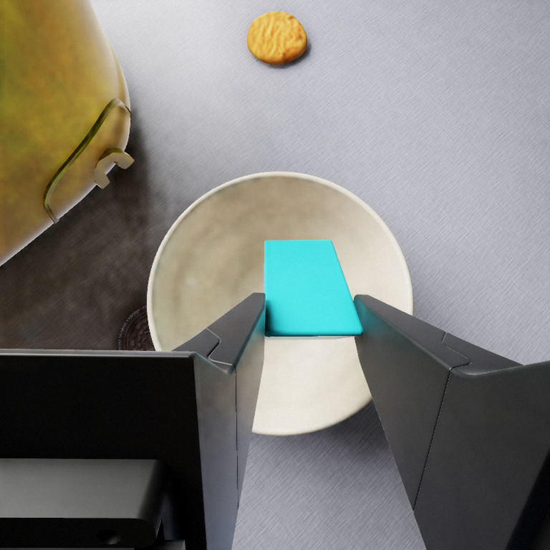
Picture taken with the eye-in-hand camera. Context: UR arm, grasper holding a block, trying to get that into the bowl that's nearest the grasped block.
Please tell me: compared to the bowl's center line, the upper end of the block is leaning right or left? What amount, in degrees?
0°
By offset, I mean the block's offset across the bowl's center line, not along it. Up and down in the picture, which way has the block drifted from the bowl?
Down
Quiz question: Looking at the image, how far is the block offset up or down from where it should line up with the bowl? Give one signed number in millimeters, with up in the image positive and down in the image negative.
-0.9 mm
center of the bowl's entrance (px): [281, 292]
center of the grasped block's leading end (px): [299, 289]
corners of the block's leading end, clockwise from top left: [264, 241], [331, 240], [337, 339], [265, 340]
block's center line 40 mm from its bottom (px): [311, 263]
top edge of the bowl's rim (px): [280, 175]
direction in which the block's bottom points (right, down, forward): [-0.02, 0.23, 0.97]
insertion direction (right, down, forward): [-0.02, 0.22, 0.97]
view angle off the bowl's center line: 10°
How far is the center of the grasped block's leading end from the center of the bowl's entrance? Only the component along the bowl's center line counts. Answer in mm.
Can't tell exactly from nearly end-on: roughly 2 to 19 mm. A side view would help.
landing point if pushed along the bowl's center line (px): [297, 294]
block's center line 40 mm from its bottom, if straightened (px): [311, 264]
